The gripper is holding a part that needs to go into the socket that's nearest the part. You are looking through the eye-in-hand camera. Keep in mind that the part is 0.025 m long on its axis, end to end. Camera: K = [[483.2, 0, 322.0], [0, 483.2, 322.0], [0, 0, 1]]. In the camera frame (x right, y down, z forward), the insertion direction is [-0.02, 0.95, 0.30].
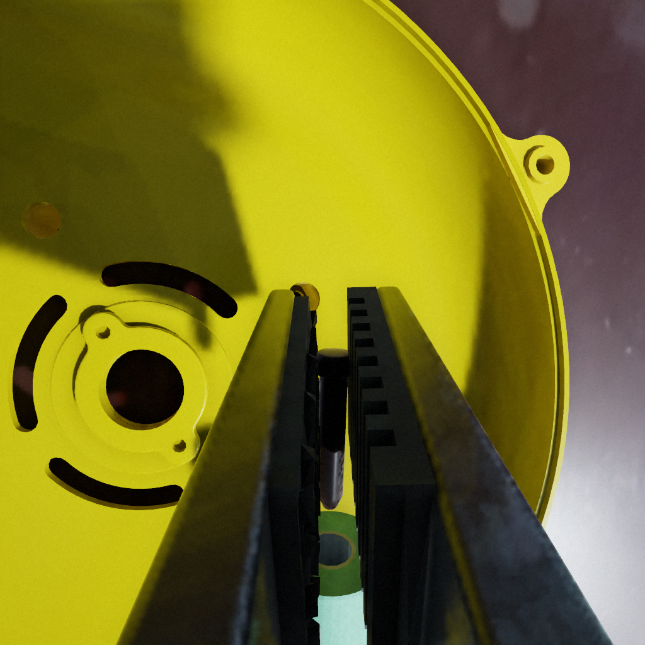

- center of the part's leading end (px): x=329, y=505
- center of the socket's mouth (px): x=329, y=548
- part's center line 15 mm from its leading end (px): x=332, y=413
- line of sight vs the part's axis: 58 degrees
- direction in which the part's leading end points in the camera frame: [-0.03, 0.98, 0.20]
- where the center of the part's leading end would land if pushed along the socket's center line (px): x=327, y=579
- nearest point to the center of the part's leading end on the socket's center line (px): x=332, y=479
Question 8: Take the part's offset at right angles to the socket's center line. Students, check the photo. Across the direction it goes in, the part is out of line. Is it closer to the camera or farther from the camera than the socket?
Closer
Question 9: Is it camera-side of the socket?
Yes.
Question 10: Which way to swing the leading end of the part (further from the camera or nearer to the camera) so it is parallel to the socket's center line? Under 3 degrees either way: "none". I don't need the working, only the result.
further
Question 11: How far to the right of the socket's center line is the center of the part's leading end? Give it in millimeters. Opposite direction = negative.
-0.3
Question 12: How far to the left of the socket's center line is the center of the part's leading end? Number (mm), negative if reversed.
0.3
